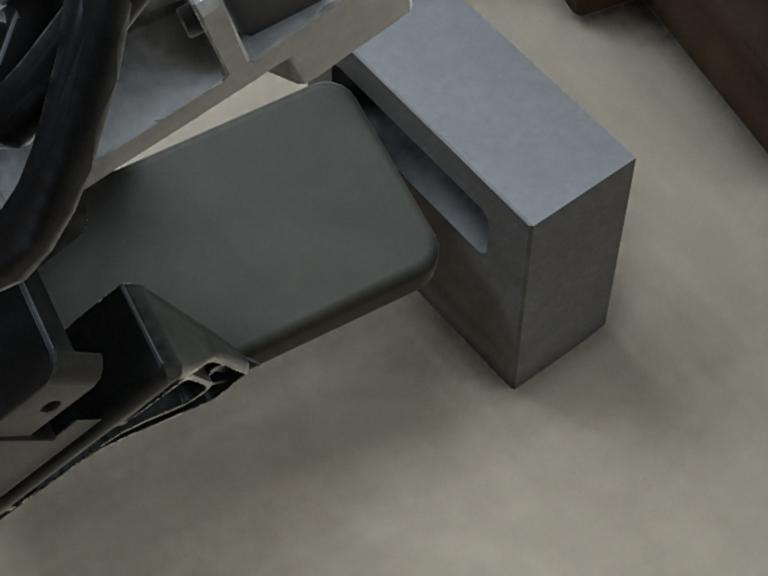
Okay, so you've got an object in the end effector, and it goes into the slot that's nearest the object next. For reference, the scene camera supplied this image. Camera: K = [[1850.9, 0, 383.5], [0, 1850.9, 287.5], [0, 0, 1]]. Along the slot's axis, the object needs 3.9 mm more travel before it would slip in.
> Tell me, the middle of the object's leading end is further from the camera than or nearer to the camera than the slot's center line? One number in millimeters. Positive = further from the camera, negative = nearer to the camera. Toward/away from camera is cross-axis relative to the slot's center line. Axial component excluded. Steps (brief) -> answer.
Leading end at (394, 172), slot at (407, 157)
Gap along the axis ≈ 3.9 mm
Pushed straight in, it lands at (407, 164)
Its miss has a component of 3.4 px further from the camera
Scale that way ≈ 1.67 px/mm
Offset = 3.4 / 1.67 = 2.0 mm
Answer: 2.0
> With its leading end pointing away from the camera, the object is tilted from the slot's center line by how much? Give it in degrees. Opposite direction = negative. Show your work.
If it were straight, the object would be seen about 68° from end-on
It's seen about 75° from end-on
Its back end leans 75 - 68 = 7° further from the camera, so its leading end points nearer to the camera
Answer: -7
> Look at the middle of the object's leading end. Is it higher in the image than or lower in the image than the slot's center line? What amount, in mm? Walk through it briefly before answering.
Leading end at (394, 172), slot at (407, 157)
Gap along the axis ≈ 3.9 mm
Pushed straight in, it lands at (407, 164)
Its miss has a component of 5.5 px toward the bottom of the picture
Scale that way ≈ 4.32 px/mm
Offset = 5.5 / 4.32 = 1.3 mm
Answer: lower, 1.3 mm
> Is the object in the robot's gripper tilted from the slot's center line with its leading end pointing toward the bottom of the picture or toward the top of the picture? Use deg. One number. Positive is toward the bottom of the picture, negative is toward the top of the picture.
7
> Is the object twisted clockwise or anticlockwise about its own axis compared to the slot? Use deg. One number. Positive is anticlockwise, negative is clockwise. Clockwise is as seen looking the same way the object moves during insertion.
-11
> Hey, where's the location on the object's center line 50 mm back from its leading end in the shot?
(199, 261)
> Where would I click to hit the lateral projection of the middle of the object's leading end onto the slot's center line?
(394, 166)
